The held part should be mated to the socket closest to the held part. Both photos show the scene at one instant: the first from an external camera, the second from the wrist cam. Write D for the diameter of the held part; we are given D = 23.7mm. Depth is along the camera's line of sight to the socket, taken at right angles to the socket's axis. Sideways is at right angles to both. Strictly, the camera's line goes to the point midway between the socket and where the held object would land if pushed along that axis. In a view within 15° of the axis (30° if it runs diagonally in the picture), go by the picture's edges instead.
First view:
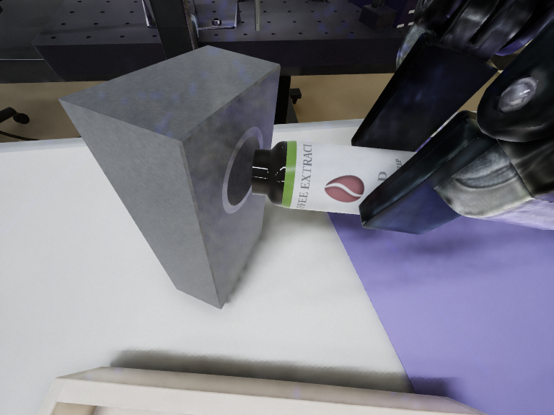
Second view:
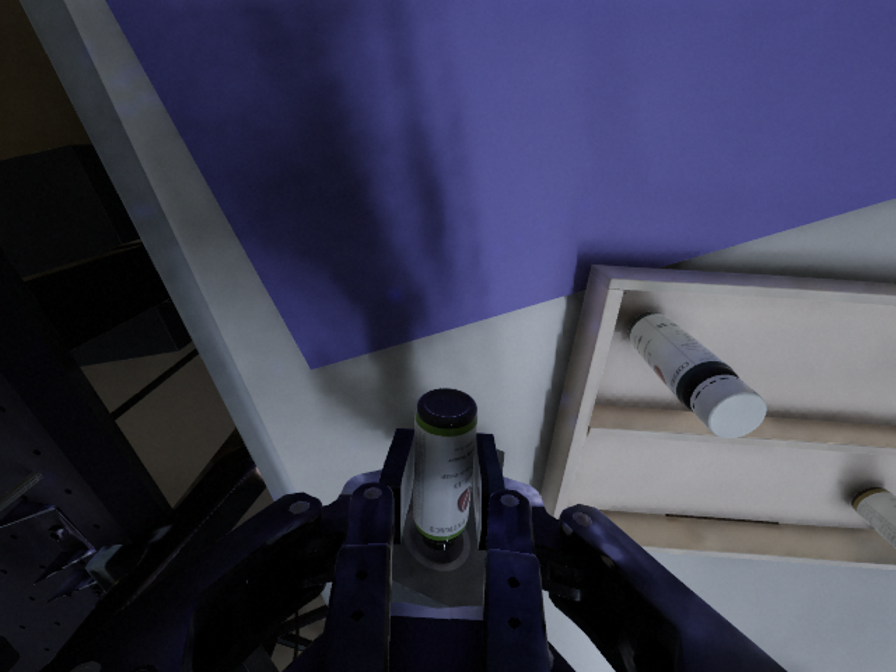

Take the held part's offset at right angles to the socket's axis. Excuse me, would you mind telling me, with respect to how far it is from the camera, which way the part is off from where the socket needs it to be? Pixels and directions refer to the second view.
Too near the camera
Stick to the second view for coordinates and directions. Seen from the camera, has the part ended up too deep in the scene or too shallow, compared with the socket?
Too shallow
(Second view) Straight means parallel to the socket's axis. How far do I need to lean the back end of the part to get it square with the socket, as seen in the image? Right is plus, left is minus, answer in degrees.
17°
